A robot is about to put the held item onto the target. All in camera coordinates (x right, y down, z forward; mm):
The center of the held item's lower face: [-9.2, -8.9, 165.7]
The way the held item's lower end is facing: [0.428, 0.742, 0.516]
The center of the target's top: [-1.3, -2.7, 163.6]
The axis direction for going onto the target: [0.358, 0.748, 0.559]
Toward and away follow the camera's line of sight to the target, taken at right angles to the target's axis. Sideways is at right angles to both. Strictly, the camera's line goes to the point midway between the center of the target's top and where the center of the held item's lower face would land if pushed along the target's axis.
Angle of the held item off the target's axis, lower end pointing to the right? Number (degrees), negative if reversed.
3.7

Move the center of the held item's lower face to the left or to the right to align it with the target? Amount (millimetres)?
Right, 4.4 mm

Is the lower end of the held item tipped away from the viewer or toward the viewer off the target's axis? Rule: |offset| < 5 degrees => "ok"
ok

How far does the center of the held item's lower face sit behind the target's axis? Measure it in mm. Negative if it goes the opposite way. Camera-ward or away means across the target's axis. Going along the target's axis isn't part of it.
6.9
